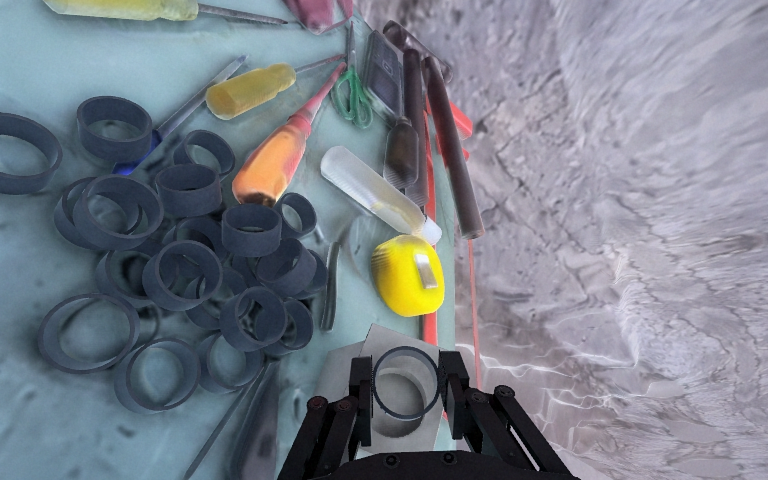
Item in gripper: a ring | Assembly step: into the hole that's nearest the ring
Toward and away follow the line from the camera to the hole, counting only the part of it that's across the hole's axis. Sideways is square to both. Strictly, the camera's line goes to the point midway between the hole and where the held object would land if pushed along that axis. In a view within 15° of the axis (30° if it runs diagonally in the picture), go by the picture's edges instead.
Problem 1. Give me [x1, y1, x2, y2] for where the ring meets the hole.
[310, 320, 460, 470]
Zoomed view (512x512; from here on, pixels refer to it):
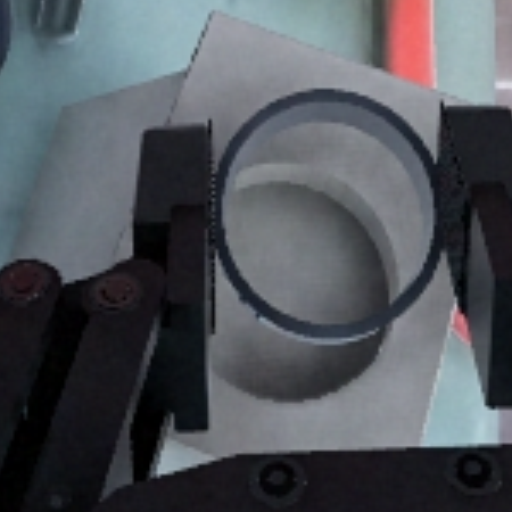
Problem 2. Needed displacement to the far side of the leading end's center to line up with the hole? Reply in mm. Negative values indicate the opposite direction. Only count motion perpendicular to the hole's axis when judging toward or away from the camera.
-4
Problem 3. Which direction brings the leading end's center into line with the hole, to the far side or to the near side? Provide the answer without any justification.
near side
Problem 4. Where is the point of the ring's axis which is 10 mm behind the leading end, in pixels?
(326,213)
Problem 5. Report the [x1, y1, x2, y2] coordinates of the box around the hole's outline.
[171, 162, 398, 401]
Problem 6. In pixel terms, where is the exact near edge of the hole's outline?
(243,392)
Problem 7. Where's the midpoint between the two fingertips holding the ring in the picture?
(324,154)
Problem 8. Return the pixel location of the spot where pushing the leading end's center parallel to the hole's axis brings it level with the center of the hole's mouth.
(312,253)
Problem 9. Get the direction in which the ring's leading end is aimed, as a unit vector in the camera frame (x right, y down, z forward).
[0.01, 0.45, 0.89]
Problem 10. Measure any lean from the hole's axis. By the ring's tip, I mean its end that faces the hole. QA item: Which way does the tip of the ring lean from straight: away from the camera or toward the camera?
The tip leans 11° away from the camera.
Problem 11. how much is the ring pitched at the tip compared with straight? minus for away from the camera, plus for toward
-11°
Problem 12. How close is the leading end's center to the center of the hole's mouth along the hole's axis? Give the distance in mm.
14 mm
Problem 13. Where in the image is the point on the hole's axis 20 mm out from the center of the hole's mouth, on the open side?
(299,234)
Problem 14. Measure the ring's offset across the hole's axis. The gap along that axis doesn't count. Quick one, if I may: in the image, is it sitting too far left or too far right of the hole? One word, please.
right
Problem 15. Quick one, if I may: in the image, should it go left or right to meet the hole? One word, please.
left
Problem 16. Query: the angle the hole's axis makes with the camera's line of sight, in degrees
16
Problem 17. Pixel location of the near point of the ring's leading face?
(284,335)
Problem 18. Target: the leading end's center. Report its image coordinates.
(323,222)
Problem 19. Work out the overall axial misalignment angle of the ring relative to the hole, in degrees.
11
